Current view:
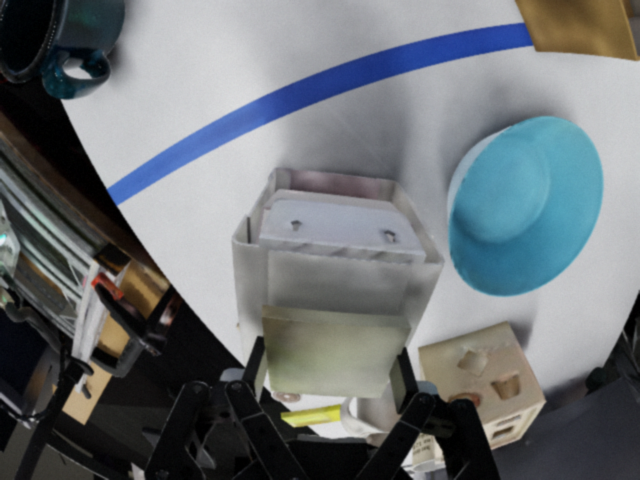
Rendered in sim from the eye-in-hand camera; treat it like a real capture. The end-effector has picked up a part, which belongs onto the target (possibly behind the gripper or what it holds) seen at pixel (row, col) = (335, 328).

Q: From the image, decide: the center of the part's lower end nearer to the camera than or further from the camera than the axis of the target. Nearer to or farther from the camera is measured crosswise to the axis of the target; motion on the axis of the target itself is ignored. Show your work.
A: Leading end at x=329, y=354, target at x=328, y=335
Gap along the axis ≈ 4.6 mm
Pushed straight on, it lands at x=329, y=348
Its miss has a component of 13.0 px further from the camera
Scale that way ≈ 1.0 px/mm
Offset = 13.0 / 1.0 = 13.0 mm
So: further

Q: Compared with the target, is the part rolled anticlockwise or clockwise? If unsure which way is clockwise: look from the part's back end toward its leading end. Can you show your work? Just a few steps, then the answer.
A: Across its leading end, its midline runs from x=266, y=349 to x=390, y=356
Matched to the target, that would run from x=266, y=348 to x=389, y=357
So it's rolled about 2° anticlockwise
So: anticlockwise

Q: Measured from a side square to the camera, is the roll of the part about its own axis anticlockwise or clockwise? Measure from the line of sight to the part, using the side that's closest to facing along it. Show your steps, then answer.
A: Across its leading end, its midline runs from x=266, y=349 to x=390, y=356
Square to the camera, that would run from x=267, y=352 to x=391, y=353
So it's rolled about 4° clockwise
So: clockwise

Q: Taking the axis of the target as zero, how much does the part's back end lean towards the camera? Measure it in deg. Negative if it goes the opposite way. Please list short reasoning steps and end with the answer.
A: If it were straight, the part would be seen about 54° from end-on
It's seen about 55° from end-on
Its back end leans 55 - 54 = 1° further from the camera, so its leading end points nearer to the camera
So: -1

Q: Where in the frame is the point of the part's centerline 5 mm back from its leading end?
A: x=329, y=361

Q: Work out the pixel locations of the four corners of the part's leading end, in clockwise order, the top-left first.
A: x=262, y=304, x=407, y=312, x=377, y=387, x=270, y=381

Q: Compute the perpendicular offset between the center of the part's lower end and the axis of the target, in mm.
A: 13.1 mm

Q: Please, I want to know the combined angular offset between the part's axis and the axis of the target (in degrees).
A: 1°
